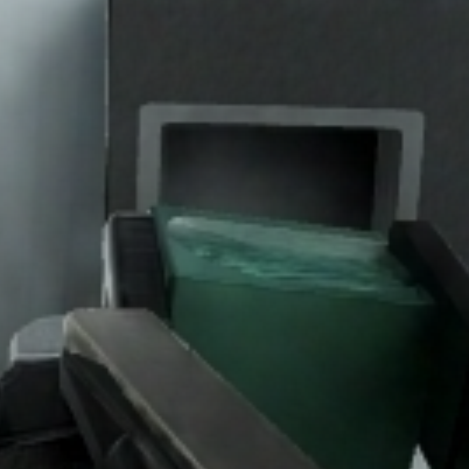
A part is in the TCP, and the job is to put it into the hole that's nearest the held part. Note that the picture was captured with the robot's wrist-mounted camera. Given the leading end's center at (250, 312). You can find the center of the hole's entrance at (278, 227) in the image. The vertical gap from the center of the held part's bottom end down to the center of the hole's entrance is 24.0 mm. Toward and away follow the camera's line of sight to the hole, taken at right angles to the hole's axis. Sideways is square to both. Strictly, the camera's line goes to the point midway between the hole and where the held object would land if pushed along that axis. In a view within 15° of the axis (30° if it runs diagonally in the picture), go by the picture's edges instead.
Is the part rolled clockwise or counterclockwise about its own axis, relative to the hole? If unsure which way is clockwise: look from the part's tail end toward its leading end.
Clockwise
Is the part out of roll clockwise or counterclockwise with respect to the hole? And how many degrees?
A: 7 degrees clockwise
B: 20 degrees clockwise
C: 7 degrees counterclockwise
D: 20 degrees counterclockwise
A
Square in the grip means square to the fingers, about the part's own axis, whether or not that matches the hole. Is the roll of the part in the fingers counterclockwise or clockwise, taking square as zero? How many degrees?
Clockwise, 6 degrees
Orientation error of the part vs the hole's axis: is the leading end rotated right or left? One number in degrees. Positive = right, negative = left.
-2
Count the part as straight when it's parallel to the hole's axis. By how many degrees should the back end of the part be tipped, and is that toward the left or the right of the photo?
2°, toward the left.
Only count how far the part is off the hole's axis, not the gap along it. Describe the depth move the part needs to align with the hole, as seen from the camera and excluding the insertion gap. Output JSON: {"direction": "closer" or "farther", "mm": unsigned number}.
{"direction": "closer", "mm": 3}
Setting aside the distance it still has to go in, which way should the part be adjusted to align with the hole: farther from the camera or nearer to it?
Nearer
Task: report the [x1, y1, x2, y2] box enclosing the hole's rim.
[154, 121, 403, 327]
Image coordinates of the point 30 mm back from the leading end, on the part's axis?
(285, 386)
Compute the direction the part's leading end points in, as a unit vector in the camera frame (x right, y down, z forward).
[0.04, -0.28, 0.96]
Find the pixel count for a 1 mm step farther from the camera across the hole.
5.4
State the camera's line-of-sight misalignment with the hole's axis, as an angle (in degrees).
18 degrees
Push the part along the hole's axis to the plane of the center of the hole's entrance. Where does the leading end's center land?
(233, 266)
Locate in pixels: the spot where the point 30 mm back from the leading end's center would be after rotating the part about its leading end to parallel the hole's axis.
(278, 388)
